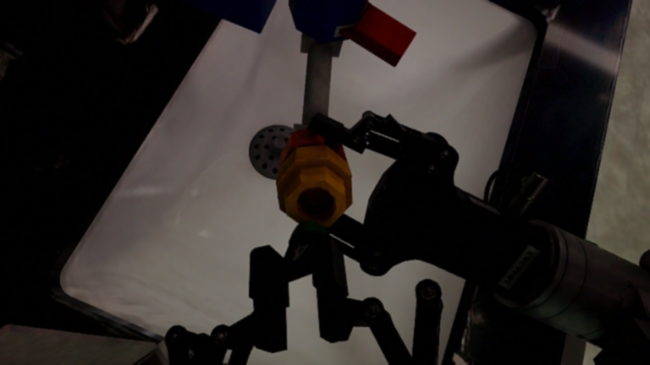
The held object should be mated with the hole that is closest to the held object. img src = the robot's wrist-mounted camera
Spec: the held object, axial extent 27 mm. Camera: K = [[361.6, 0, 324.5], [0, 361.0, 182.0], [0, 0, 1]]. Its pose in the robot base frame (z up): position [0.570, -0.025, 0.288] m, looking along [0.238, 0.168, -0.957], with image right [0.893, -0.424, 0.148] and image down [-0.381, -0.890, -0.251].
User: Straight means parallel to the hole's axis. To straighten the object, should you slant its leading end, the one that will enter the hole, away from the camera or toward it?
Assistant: toward
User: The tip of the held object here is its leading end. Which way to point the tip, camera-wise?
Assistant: Toward the camera.
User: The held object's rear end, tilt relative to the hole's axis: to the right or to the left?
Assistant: left
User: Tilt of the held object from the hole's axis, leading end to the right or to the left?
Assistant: right
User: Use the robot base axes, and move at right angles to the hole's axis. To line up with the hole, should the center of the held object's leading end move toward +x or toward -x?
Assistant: +x
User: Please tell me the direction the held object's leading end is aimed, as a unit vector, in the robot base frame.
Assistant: [0.44, 0.40, -0.80]
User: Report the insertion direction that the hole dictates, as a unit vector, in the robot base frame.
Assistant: [0.34, 0.56, -0.76]
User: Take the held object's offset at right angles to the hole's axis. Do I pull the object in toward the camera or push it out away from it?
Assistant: Pull it in toward the camera, 9.7 mm.
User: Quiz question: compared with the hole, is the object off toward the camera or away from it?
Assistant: Away from it
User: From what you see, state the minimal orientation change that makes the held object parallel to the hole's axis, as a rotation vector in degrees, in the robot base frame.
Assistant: [8, 4, 6]
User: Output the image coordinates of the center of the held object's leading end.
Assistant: [311, 235]
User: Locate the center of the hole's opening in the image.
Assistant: [315, 205]
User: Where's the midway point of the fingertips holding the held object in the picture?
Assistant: [297, 252]
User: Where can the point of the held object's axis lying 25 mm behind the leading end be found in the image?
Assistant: [301, 266]
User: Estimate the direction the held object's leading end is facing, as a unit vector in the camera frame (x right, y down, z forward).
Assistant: [0.11, -0.33, 0.94]
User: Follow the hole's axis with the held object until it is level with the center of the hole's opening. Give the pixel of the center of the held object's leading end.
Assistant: [311, 223]
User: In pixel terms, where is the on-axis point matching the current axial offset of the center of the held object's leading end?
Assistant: [315, 216]
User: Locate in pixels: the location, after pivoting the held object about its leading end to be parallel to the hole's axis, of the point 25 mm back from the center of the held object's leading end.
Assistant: [312, 272]
